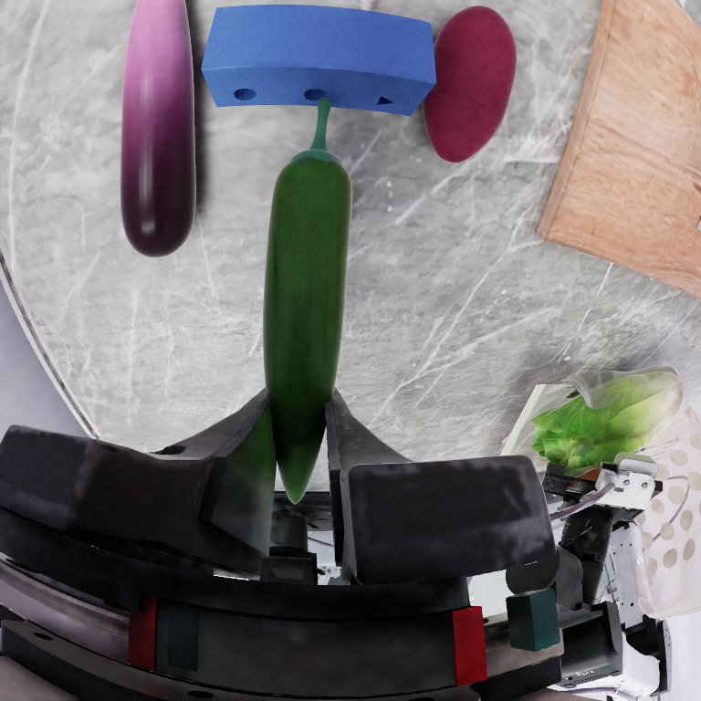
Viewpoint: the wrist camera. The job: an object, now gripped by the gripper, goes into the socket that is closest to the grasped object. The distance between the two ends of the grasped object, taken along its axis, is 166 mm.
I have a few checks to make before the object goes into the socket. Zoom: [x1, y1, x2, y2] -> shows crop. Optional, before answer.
[290, 70, 390, 170]
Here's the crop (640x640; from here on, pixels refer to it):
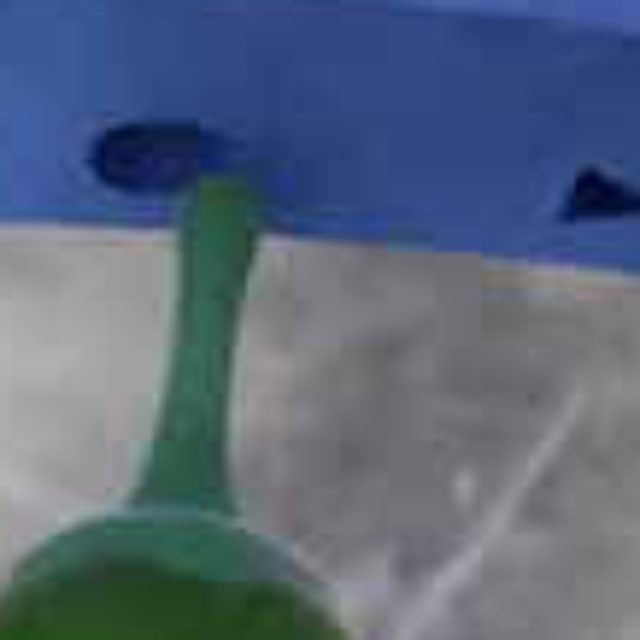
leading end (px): (224, 191)
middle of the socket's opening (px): (160, 159)
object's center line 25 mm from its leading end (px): (181, 563)
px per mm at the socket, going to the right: 17.4
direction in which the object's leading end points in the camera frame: [0.08, -0.98, -0.18]
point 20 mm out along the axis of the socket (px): (142, 448)
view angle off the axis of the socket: 58.0°
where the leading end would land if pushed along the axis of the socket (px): (226, 164)
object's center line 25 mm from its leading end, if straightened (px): (206, 563)
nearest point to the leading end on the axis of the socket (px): (158, 185)
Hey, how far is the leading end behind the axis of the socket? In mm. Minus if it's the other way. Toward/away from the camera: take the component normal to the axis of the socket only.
0.5
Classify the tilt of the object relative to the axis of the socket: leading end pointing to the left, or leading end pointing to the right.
right
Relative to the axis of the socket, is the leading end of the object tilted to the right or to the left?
right
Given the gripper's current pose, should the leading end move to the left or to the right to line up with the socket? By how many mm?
left, 3.8 mm
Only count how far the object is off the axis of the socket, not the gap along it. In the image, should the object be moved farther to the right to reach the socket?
No
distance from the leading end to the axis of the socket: 3.8 mm
